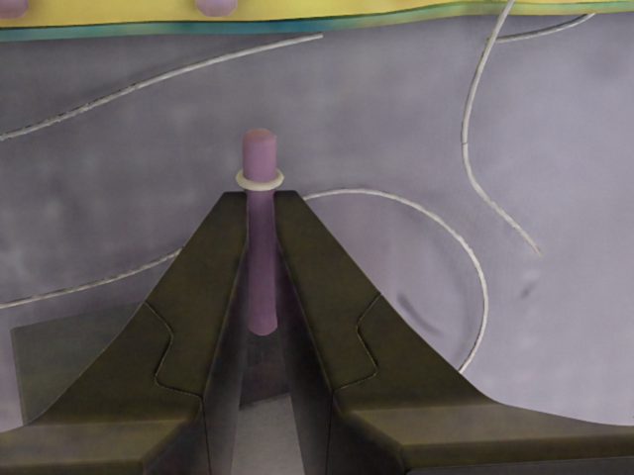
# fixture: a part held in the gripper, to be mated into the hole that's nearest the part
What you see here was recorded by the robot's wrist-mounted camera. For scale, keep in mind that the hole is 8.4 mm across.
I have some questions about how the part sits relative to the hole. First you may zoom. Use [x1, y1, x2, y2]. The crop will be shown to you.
[170, 170, 400, 400]
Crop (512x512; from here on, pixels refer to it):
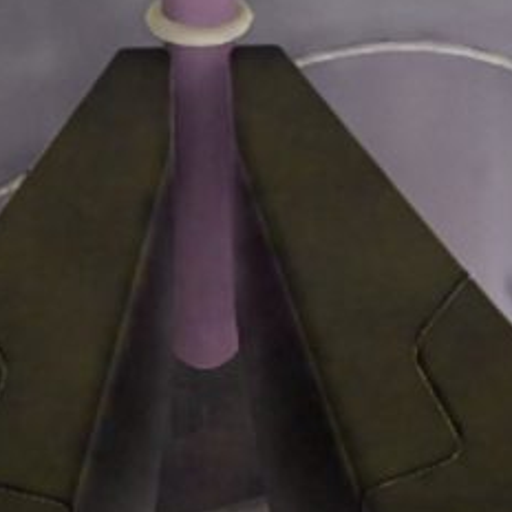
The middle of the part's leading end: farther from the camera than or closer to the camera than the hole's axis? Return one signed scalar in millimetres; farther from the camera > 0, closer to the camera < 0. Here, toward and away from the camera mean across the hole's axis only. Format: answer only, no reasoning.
2.2
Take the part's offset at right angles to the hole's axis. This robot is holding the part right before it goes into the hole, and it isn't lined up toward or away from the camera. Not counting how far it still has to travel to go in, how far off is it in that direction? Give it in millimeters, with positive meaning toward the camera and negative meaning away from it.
-2.2 mm
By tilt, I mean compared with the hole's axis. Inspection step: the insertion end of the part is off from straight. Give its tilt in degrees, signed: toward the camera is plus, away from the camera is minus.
-6.9°
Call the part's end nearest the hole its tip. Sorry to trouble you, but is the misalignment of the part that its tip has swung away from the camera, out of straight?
Yes
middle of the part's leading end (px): (205, 353)
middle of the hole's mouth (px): (158, 414)
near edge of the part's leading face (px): (206, 374)
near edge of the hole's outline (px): (159, 442)
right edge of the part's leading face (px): (238, 352)
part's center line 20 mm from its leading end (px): (201, 153)
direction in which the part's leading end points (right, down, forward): [-0.02, 0.86, 0.51]
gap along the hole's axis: 4.4 mm
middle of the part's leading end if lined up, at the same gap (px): (156, 370)
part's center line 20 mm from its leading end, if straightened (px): (197, 139)
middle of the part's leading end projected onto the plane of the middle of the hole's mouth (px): (207, 396)
